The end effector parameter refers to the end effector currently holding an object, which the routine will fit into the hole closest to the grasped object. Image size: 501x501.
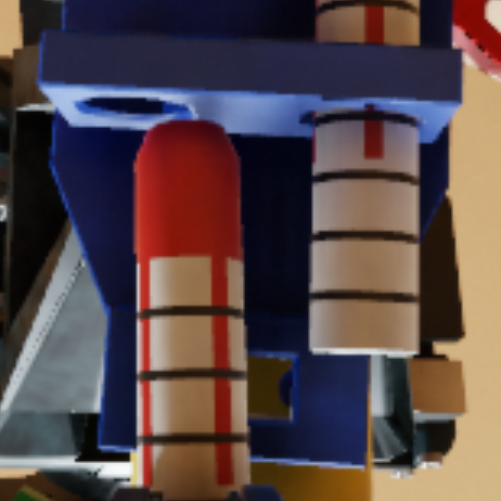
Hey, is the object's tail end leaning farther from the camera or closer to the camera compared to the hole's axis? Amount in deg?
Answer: 5 degrees closer
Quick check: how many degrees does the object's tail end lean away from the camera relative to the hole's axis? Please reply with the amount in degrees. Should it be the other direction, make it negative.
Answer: -5
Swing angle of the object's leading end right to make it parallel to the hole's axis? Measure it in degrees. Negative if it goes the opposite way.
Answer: 4
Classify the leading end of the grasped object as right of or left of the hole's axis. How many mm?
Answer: 5 mm right
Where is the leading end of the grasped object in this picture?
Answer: (186, 128)
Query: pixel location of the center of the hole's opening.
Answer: (135, 108)
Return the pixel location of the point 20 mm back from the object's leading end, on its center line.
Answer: (191, 360)
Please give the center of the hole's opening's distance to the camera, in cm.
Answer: 10.9 cm
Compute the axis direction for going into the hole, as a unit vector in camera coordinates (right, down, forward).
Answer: [0.05, -0.98, 0.18]
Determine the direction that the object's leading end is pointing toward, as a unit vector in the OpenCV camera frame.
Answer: [-0.01, -0.97, 0.26]
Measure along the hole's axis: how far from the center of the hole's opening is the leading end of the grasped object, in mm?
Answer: 2 mm
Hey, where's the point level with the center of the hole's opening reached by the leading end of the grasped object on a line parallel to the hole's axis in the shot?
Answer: (187, 107)
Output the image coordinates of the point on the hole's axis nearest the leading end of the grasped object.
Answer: (134, 129)
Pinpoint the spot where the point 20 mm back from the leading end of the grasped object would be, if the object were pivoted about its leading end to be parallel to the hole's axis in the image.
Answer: (175, 360)
